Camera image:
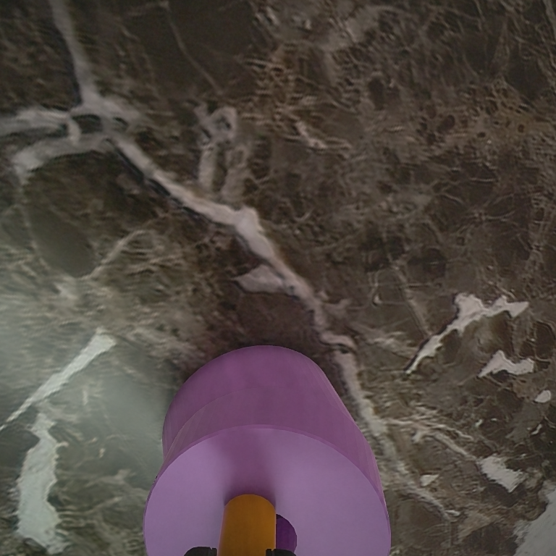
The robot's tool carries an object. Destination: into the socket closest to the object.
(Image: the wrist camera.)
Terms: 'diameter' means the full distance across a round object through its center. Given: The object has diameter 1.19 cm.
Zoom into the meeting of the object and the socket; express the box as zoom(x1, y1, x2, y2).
zoom(150, 356, 350, 556)
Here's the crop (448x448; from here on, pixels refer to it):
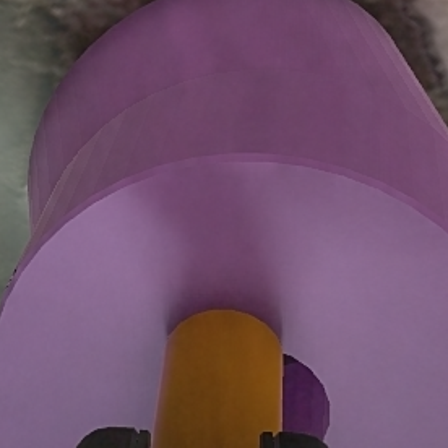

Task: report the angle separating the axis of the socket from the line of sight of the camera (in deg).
40°

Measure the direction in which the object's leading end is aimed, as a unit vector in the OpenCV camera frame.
[0.01, -0.32, 0.95]

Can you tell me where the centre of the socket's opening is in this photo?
(258, 410)

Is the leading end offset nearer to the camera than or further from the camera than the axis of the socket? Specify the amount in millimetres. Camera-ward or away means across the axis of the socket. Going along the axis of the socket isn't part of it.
Nearer, 7.2 mm

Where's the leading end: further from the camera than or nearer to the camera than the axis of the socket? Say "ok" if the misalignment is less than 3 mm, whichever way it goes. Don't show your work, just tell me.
Nearer

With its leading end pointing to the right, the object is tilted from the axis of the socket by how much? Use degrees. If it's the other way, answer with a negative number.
-3

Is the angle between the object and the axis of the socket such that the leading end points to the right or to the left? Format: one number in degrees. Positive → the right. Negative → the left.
-3

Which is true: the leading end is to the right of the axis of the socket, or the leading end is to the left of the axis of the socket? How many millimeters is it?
Left, 4.3 mm

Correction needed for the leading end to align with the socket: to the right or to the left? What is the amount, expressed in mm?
Right, 4.3 mm

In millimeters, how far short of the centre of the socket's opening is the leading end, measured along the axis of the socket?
0.7 mm

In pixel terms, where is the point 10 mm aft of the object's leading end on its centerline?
(217, 429)

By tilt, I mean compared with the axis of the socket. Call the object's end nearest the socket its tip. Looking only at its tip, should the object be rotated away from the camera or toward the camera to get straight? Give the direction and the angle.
Away from the camera, 5°

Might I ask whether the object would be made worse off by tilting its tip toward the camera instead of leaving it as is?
Yes

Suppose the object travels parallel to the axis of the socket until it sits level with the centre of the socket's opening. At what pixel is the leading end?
(225, 344)

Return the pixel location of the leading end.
(224, 348)

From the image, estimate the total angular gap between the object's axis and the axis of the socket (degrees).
6°
